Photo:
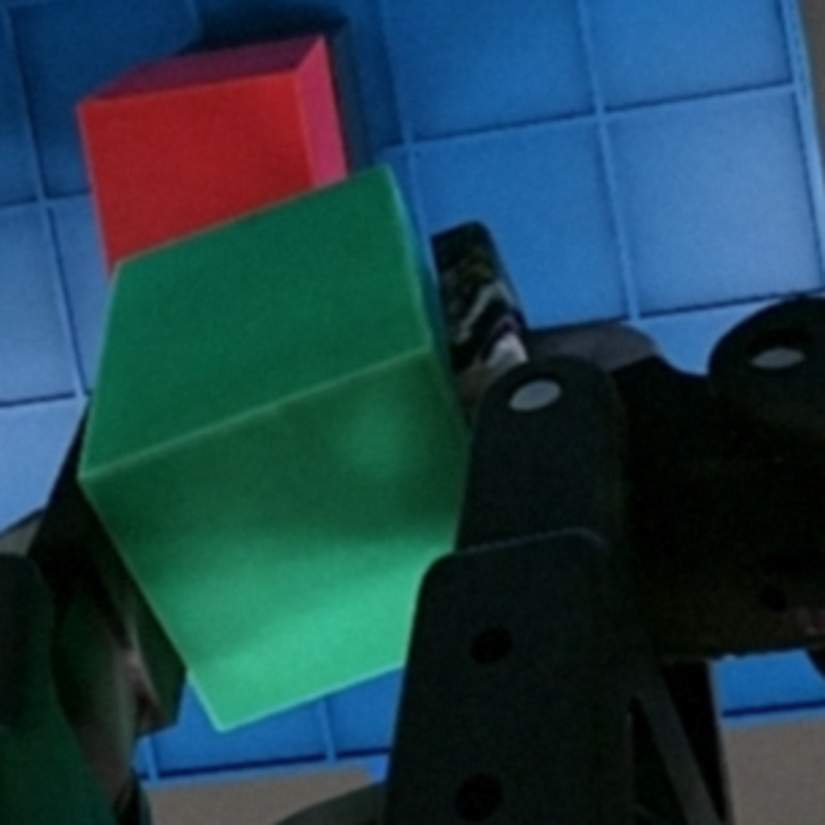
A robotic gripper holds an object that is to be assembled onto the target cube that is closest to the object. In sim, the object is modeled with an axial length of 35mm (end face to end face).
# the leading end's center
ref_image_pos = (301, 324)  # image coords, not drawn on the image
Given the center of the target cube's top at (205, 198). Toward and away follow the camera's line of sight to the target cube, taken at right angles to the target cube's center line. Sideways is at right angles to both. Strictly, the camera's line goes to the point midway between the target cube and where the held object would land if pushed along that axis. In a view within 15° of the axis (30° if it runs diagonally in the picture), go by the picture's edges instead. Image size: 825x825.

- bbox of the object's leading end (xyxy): [114, 159, 475, 475]
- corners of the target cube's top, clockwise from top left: (73, 102), (297, 67), (337, 294), (114, 324)
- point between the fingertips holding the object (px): (309, 352)
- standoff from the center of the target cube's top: 31.7 mm
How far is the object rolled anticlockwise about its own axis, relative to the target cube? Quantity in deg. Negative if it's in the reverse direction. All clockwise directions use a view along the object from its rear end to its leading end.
10
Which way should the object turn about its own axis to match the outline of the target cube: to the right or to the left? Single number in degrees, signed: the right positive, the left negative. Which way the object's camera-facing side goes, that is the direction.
10
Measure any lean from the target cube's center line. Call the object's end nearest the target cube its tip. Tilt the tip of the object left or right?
Right
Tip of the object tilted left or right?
Left
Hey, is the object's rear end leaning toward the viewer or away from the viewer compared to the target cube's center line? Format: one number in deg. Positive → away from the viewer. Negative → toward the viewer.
8
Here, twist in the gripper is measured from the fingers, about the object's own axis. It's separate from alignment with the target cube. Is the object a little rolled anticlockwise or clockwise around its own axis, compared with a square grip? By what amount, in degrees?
2 degrees clockwise
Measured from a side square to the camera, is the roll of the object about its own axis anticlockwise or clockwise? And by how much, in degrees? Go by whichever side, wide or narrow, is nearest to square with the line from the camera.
17 degrees anticlockwise
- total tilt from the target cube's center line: 17 degrees
